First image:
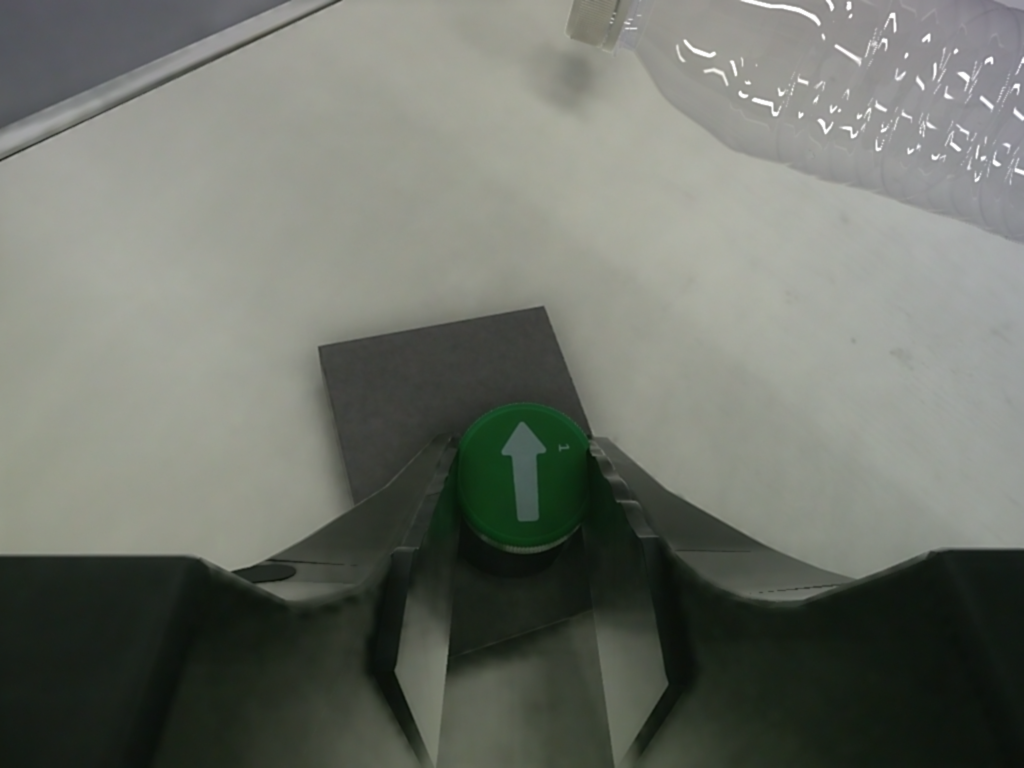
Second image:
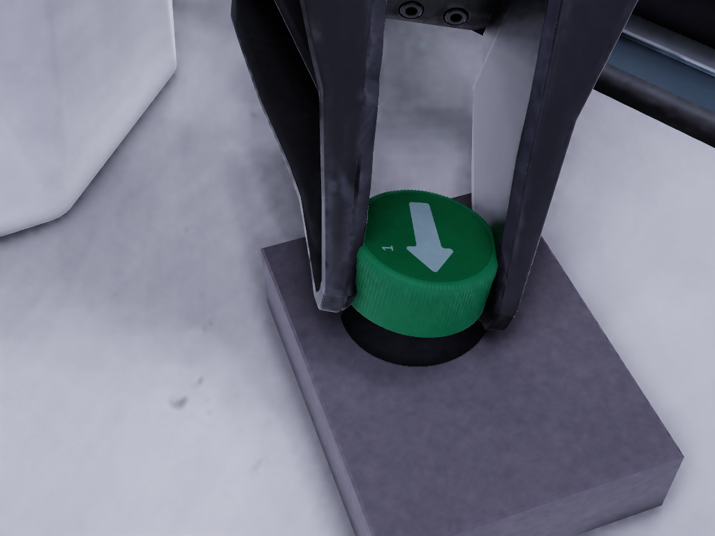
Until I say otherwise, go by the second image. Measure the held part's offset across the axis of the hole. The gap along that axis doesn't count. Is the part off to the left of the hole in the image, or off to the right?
It's off to the left.
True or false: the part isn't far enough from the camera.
True
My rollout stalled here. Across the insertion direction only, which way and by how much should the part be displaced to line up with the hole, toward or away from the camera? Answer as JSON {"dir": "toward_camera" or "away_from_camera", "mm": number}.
{"dir": "away_from_camera", "mm": 2.8}
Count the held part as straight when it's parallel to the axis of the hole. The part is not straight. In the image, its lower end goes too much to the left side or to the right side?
left
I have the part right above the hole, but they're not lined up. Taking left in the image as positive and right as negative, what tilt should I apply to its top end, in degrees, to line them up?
10°
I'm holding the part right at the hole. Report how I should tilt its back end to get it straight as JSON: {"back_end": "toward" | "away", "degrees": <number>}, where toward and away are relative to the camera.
{"back_end": "toward", "degrees": 8}
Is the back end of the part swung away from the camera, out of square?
Yes
